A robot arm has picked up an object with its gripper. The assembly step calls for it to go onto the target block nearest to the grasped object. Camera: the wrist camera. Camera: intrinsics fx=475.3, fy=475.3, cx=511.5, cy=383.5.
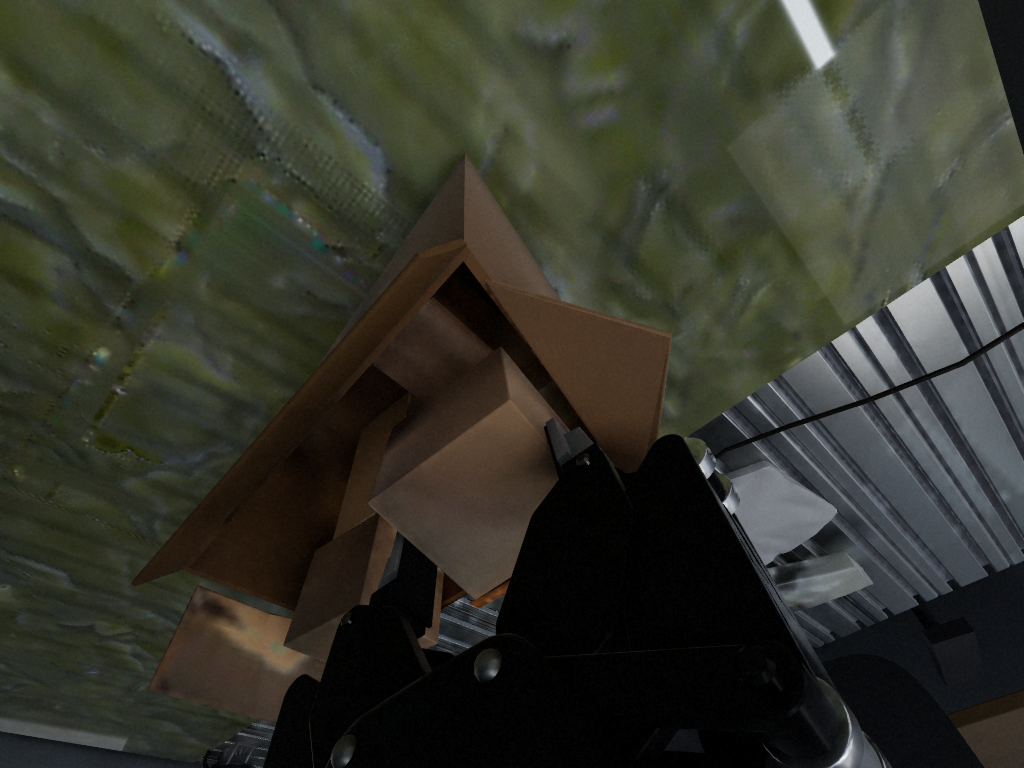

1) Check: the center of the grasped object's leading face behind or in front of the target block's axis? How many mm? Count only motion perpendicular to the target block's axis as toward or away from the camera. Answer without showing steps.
in front, 10 mm

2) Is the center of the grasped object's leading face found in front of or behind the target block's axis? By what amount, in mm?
in front, 10 mm

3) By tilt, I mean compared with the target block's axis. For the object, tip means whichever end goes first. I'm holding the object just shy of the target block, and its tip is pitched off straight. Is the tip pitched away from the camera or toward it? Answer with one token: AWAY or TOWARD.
AWAY

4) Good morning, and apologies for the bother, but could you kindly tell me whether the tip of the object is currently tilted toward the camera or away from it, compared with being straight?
Away

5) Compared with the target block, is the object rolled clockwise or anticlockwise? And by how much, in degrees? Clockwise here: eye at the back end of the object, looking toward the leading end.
clockwise, 5°

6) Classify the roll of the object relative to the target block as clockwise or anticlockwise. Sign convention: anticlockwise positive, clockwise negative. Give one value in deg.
-5

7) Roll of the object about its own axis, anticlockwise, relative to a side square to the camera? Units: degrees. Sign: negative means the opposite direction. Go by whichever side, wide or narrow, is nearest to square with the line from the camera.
36

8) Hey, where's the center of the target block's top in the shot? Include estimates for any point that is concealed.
(433, 358)

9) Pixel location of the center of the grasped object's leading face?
(486, 433)

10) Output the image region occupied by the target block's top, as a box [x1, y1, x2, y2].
[362, 295, 501, 410]

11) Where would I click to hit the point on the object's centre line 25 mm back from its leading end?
(488, 463)

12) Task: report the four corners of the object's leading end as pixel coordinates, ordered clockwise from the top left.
(392, 427), (500, 345), (577, 439), (474, 509)

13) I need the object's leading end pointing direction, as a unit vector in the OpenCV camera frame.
[-0.08, -0.38, 0.92]

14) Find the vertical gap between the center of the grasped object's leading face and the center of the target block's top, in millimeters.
75 mm

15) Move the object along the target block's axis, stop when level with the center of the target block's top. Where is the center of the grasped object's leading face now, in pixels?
(482, 345)

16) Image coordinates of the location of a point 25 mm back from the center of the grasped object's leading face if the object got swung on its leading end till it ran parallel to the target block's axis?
(488, 475)

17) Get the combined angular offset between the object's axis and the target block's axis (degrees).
14°
